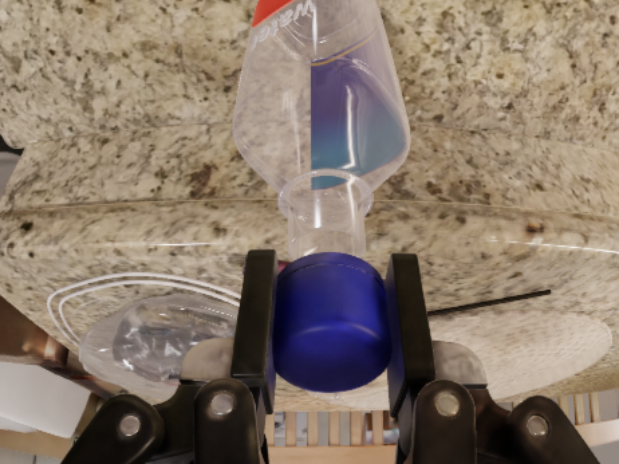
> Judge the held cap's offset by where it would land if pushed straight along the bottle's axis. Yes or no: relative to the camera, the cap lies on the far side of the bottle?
No
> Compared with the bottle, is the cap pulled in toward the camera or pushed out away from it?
Pulled in
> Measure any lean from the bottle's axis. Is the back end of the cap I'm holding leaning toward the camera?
Yes.
